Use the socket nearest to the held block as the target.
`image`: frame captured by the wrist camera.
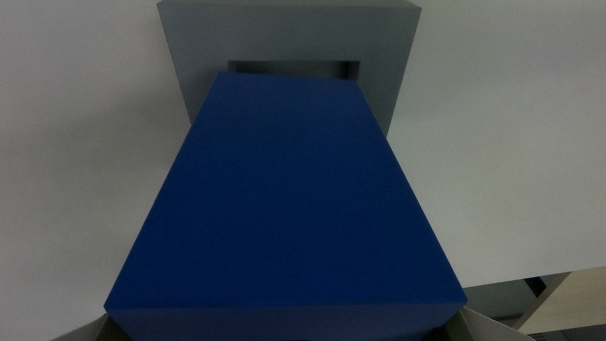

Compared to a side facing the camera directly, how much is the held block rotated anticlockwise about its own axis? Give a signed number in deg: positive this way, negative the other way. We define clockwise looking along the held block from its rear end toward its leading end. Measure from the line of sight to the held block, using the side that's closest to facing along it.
-3

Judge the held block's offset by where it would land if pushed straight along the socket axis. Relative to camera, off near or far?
Near

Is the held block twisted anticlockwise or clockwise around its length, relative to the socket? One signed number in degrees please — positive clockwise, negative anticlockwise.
4

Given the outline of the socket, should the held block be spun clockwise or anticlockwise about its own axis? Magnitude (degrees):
anticlockwise, 4°
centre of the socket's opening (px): [294, 119]
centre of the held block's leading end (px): [285, 134]
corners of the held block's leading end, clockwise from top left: [217, 70], [357, 80], [334, 180], [229, 177]
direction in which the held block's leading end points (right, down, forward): [-0.05, -0.65, 0.75]
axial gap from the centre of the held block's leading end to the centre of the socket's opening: 20.9 mm
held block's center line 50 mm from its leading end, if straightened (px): [289, 256]
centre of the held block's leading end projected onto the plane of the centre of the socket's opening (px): [285, 107]
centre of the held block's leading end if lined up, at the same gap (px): [296, 147]
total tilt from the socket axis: 0°
